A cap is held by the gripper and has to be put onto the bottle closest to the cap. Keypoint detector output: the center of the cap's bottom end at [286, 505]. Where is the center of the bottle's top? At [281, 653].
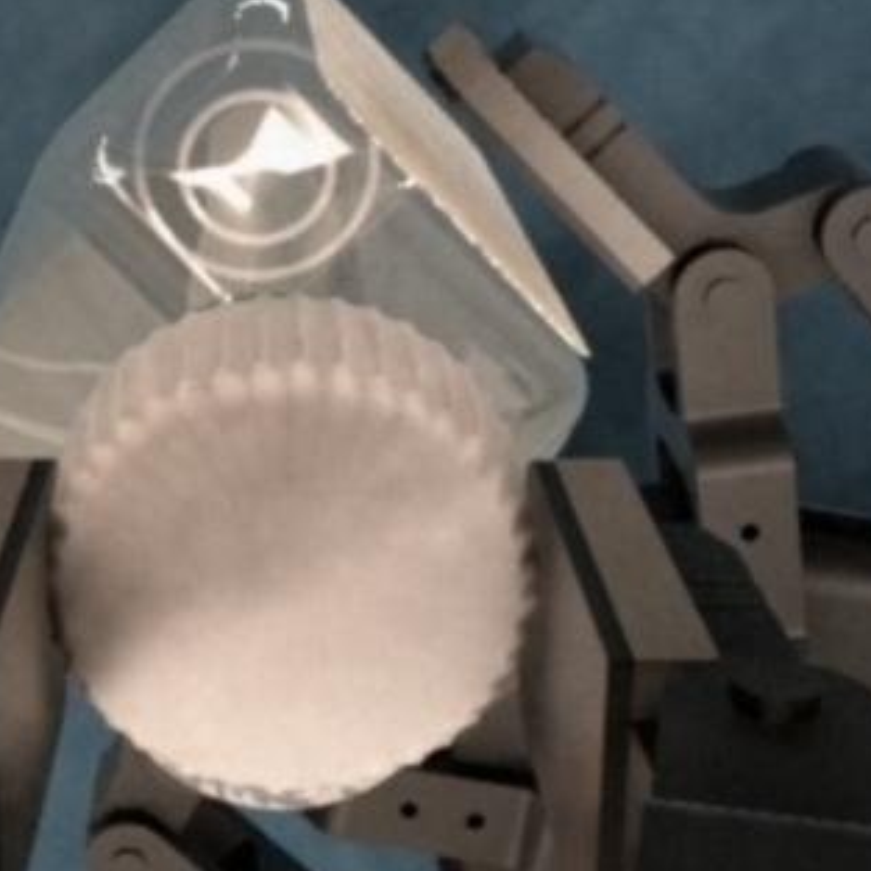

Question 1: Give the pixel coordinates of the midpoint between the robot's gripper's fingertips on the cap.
[292, 606]
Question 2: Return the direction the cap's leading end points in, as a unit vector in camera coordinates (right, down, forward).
[0.05, -0.40, 0.92]
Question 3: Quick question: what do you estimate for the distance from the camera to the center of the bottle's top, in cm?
17.6 cm
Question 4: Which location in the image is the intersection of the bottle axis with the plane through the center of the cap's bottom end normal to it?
[283, 706]
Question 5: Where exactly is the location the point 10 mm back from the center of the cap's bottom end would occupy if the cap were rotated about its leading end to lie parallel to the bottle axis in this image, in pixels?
[290, 556]
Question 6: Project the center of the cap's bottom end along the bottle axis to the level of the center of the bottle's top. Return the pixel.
[284, 462]
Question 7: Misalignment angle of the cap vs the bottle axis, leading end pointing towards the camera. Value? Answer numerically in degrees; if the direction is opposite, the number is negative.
5.8
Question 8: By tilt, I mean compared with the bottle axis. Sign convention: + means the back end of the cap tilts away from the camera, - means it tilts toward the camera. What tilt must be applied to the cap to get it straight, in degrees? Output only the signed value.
-5.8
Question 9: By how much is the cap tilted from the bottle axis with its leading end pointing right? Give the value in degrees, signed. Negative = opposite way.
1.2
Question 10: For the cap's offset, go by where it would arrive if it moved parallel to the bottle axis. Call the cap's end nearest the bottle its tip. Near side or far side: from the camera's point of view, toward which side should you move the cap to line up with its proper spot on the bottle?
Far side
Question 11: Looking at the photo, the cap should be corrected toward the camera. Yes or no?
No
